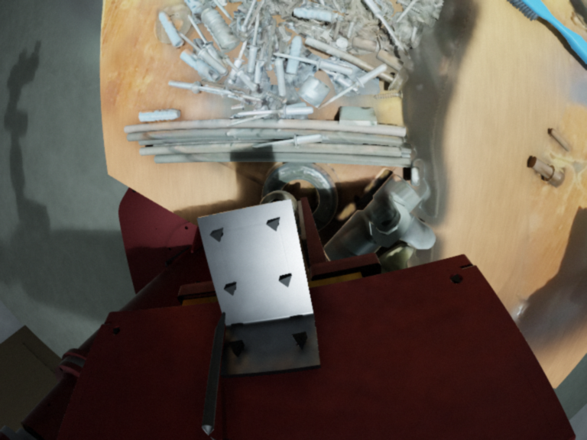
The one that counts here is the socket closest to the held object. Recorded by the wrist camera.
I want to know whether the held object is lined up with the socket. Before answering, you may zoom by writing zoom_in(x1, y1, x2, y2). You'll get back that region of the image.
zoom_in(230, 160, 350, 280)
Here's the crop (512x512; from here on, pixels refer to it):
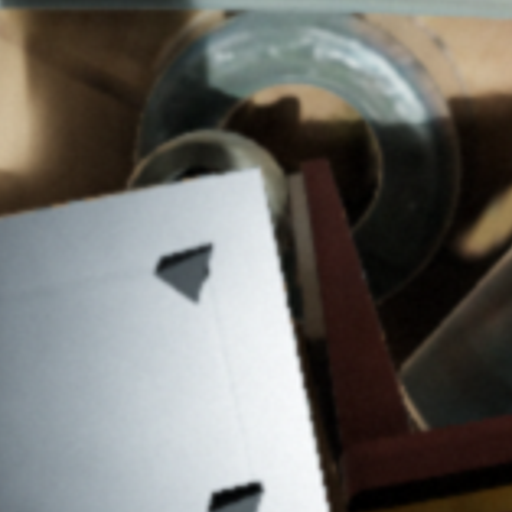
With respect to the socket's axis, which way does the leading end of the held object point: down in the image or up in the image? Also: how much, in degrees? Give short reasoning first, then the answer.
Leading end at [211, 212]
10 mm back along its center line: [197, 220]
If it were straight, that would be at [198, 231]
The difference has a component of 10.7 px up in the image
At about 7.34 px/mm, that's 10.7 / 7.34 = 1.5 mm
Its tail end leans asin(1.5 / 10) = 9° that way, so its leading end points down in the image
Answer: Down, 9°
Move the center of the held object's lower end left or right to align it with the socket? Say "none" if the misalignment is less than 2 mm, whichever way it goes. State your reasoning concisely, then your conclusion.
Leading end at [211, 212], socket at [292, 173]
Gap along the axis ≈ 22.7 mm
Pushed straight in, it lands at [236, 176]
Its miss has a component of 56.3 px left
Scale that way ≈ 6.4 px/mm
Offset = 56.3 / 6.4 = 8.8 mm
Answer: Right
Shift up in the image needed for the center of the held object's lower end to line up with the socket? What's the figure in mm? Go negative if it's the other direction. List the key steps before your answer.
Leading end at [211, 212], socket at [292, 173]
Gap along the axis ≈ 22.7 mm
Pushed straight in, it lands at [236, 176]
Its miss has a component of 3.6 px down in the image
Scale that way ≈ 6.24 px/mm
Offset = 3.6 / 6.24 = 0.6 mm
Answer: 0.6
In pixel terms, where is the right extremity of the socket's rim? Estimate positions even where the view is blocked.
[400, 177]
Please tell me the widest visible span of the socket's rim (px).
214 px
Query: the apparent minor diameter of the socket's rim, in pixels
204 px
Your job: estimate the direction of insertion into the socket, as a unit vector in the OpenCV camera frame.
[0.13, -0.28, 0.95]
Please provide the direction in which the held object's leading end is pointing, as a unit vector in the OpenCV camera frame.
[0.14, -0.14, 0.98]
